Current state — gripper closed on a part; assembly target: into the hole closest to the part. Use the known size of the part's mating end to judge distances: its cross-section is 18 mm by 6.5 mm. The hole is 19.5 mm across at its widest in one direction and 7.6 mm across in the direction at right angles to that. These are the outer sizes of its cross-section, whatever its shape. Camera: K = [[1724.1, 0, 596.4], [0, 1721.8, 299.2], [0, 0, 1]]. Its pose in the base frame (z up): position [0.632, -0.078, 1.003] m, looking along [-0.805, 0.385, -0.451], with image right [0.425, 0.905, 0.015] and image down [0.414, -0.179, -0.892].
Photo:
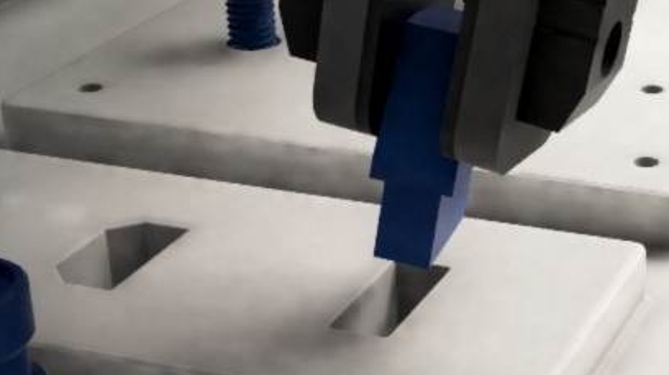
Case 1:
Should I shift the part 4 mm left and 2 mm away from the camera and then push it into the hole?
Not yet. Tilt the part's top 10 deg left, pivoting on its leading end. Twist it 9 deg clockwise, as seen from its top. Then make that move, and push it straight in.
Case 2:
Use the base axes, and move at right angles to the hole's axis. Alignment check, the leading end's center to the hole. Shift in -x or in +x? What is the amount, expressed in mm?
-x, 3 mm
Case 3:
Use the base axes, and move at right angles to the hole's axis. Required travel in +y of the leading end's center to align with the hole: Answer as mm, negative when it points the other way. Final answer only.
-3
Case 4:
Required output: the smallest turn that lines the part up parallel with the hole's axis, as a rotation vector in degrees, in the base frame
[10, -2, 0]
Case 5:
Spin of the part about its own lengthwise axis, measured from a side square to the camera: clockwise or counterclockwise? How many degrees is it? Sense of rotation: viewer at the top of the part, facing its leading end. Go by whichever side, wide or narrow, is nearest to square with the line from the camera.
Clockwise, 11 deg
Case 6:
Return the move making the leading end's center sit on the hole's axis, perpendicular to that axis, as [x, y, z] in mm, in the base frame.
[-2.9, -2.9, 0.0]
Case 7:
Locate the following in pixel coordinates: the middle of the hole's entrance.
(391, 295)
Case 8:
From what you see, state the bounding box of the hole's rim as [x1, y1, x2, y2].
[326, 258, 451, 336]
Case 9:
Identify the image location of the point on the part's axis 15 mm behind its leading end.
(440, 114)
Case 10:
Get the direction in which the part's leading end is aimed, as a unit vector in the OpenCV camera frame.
[-0.19, 0.90, 0.40]
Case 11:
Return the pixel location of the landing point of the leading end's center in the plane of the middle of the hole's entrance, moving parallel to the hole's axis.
(422, 301)
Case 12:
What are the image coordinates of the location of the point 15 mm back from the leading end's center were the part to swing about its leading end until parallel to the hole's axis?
(416, 114)
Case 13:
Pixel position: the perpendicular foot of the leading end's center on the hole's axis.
(388, 230)
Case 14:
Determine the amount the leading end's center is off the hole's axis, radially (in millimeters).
4 mm
